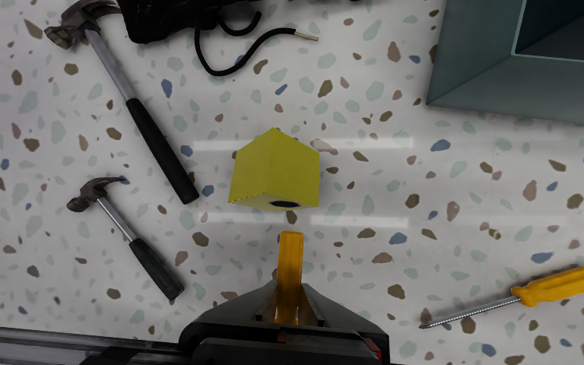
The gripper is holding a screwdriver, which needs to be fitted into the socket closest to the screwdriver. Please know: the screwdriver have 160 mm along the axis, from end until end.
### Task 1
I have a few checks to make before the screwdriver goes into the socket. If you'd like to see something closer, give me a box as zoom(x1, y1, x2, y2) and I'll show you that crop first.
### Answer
zoom(170, 150, 350, 330)
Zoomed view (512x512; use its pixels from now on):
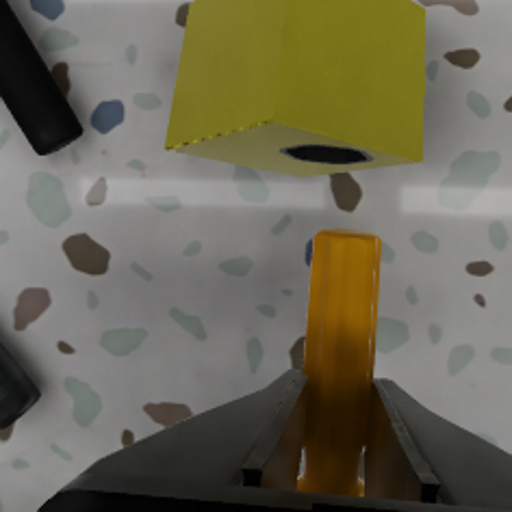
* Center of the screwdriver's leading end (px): [348, 230]
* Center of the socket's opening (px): [326, 155]
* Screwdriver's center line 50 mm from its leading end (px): [333, 435]
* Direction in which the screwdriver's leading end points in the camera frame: [0.07, -0.99, 0.14]
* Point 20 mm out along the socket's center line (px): [320, 231]
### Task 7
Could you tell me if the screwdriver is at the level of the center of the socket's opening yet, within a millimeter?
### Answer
No
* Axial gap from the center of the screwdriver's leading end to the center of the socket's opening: 19 mm
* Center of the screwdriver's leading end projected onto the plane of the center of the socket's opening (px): [352, 159]
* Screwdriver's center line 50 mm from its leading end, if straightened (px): [334, 451]
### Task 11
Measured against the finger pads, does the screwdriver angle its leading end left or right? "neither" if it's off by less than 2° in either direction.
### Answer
neither
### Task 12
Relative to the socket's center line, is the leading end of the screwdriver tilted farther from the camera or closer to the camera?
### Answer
Closer
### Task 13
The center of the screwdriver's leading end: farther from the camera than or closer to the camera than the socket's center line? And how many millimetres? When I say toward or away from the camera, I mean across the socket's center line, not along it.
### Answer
Unclear from this view: somewhere between 5 mm closer and 7 mm farther. A closer look or another angle would help.
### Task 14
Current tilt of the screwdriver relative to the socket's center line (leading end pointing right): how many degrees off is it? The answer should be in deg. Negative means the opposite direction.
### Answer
0
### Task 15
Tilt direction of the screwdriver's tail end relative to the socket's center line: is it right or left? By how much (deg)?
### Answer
0°
